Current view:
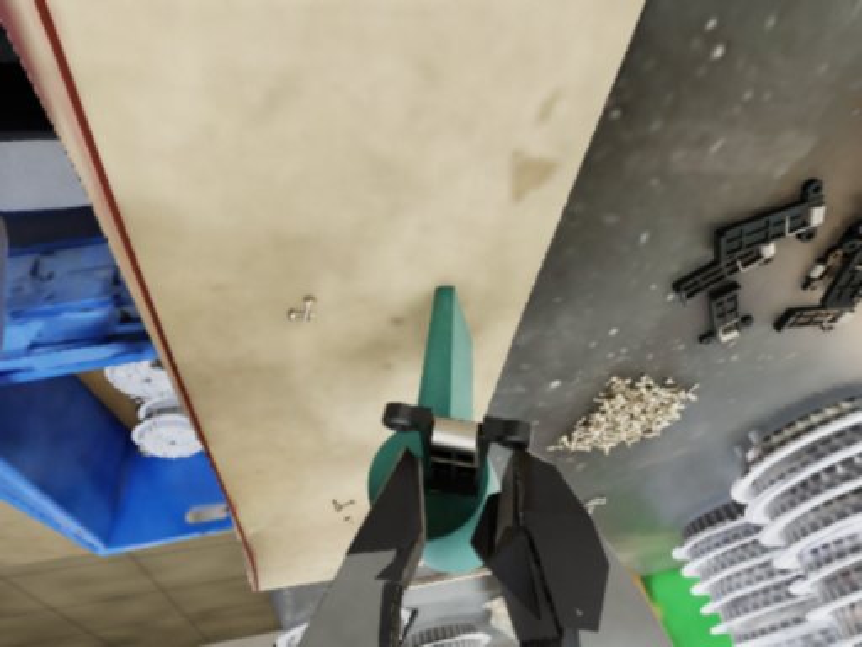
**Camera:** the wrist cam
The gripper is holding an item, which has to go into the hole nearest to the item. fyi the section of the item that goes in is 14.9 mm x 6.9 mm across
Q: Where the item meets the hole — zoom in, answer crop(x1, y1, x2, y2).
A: crop(350, 370, 580, 600)
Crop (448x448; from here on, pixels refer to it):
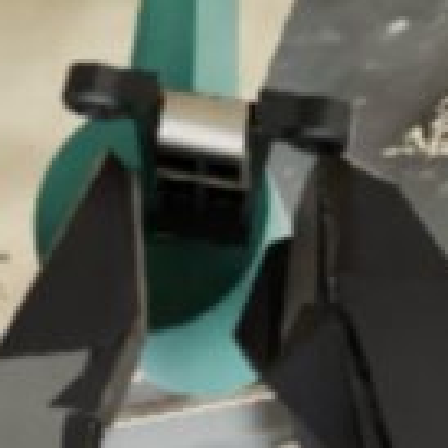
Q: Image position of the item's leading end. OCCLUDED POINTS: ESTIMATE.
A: (199, 218)
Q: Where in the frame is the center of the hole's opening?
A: (148, 203)
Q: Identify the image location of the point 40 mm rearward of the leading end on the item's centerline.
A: (203, 140)
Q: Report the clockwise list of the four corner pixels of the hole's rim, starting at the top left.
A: (93, 168), (212, 165), (208, 242), (83, 242)
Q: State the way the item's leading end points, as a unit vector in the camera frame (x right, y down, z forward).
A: [0.03, 0.50, 0.87]
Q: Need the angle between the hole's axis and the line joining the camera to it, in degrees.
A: 26°
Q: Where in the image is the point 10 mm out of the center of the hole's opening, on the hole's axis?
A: (131, 178)
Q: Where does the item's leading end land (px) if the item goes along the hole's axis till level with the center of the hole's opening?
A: (211, 238)
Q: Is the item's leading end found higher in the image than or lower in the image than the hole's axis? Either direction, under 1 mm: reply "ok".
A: Lower
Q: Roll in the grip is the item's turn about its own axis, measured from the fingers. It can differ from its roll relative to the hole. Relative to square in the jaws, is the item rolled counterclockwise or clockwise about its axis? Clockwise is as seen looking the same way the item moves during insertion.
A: Clockwise
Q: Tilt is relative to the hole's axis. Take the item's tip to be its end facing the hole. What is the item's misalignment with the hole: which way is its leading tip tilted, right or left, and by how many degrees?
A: Left, 13 degrees
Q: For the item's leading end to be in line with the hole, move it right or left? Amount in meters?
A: Left, 0.0101 m
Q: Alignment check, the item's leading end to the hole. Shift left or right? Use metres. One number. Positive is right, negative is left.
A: -0.0101
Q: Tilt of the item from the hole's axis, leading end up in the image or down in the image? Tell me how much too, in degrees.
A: Up, 9°
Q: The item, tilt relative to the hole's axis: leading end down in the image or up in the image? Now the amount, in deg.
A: Up, 9°
